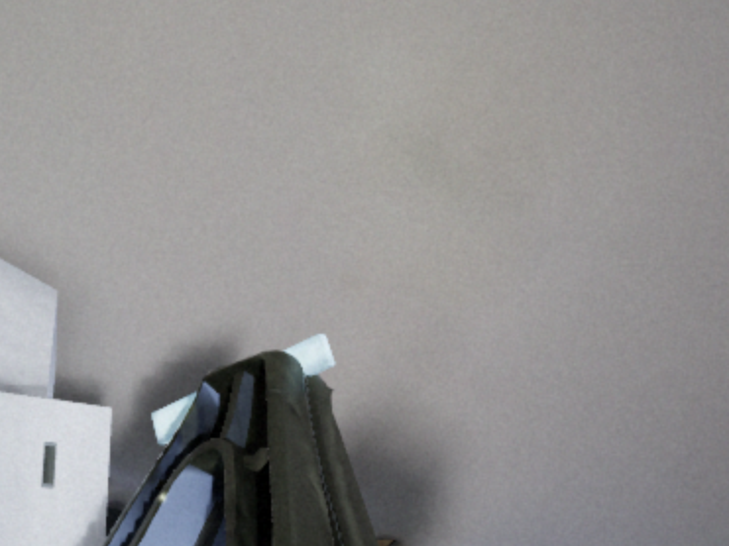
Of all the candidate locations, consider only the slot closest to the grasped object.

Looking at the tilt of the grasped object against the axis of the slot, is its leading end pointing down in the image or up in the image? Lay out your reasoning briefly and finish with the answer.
Leading end at [157, 429]
30 mm back along its center line: [318, 352]
If it were straight, that would be at [328, 413]
The difference has a component of 61.9 px up in the image
At about 8.13 px/mm, that's 61.9 / 8.13 = 7.6 mm
Its back end leans asin(7.6 / 30) = 15° that way, so its leading end points down in the image
Final answer: down
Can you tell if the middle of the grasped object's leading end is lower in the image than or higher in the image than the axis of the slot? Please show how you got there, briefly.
Leading end at [157, 429], slot at [49, 464]
Gap along the axis ≈ 14.0 mm
Pushed straight in, it lands at [92, 435]
Its miss has a component of 26.0 px up in the image
Scale that way ≈ 6.8 px/mm
Offset = 26.0 / 6.8 = 3.8 mm
Final answer: higher
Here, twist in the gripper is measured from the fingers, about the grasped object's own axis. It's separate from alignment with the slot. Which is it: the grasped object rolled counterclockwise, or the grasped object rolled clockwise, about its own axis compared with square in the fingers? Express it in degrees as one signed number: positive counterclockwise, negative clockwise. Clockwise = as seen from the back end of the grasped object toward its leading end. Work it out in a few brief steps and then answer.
Across its leading end, its midline runs from [154, 413] to [160, 445]
Square in the fingers, that would run from [159, 415] to [155, 443]
So it's rolled about 24° counterclockwise
Final answer: +24
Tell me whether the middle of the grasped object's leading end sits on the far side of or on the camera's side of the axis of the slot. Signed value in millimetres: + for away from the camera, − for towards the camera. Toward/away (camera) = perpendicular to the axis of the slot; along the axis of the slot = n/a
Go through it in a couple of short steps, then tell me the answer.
Leading end at [157, 429], slot at [49, 464]
Gap along the axis ≈ 14.0 mm
Pushed straight in, it lands at [92, 435]
Its miss has a component of 45.2 px away from the camera
Scale that way ≈ 5.41 px/mm
Offset = 45.2 / 5.41 = 8.4 mm
Final answer: +8.4
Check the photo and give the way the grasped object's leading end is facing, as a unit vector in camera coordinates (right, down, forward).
[-0.74, 0.38, 0.56]
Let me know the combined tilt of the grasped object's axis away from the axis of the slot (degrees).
15
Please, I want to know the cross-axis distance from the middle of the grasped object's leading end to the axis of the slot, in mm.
9.2
